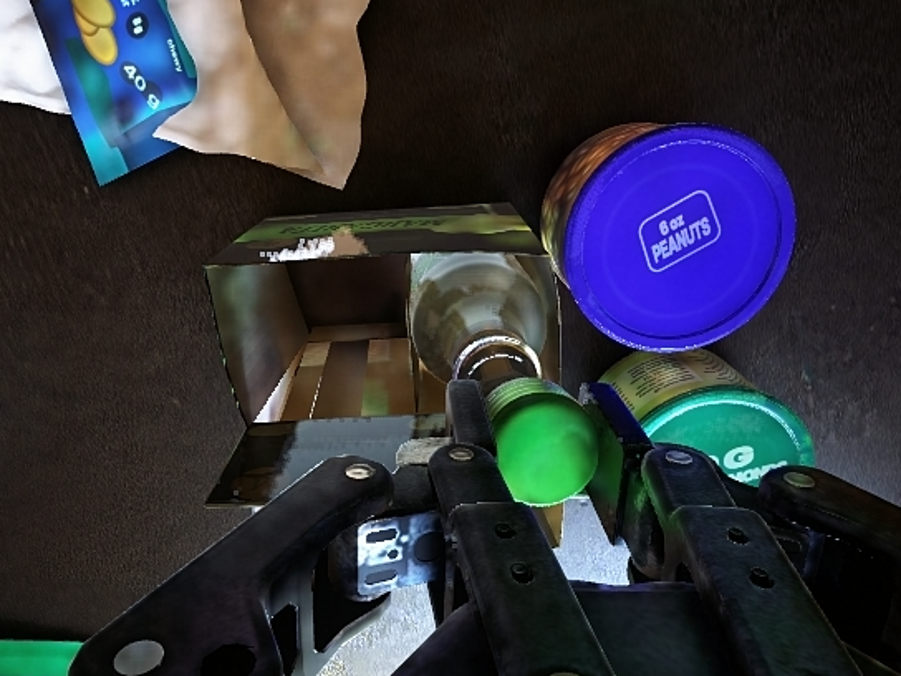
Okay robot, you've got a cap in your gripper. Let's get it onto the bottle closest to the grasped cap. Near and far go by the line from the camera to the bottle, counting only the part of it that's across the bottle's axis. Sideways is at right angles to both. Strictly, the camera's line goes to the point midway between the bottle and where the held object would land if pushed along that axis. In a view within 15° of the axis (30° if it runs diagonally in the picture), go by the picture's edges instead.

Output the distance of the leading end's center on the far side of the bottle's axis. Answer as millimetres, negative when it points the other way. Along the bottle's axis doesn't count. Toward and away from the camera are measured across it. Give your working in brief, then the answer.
Leading end at (527, 430), bottle at (506, 405)
Gap along the axis ≈ 16.4 mm
Pushed straight on, it lands at (516, 401)
Its miss has a component of 0.3 px to the near side
Scale that way ≈ 3.48 px/mm
Offset = 0.3 / 3.48 = 0.1 mm
So: -0.1
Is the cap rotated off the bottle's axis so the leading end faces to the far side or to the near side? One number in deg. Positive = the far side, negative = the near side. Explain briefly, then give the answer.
If it were straight, the cap would be seen about 28° from end-on
It's seen about 17° from end-on
Its rear end leans 28 - 17 = 11° to the near side, so its leading end points to the far side
So: +11
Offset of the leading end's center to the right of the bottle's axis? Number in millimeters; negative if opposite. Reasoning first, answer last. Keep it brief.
Leading end at (527, 430), bottle at (506, 405)
Gap along the axis ≈ 16.4 mm
Pushed straight on, it lands at (516, 401)
Its miss has a component of 10.8 px right
Scale that way ≈ 3.86 px/mm
Offset = 10.8 / 3.86 = 2.8 mm
So: +2.8
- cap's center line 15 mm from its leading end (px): (539, 446)
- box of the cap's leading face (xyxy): [474, 377, 581, 482]
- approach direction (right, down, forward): [-0.02, -0.34, 0.94]
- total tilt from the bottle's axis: 13°
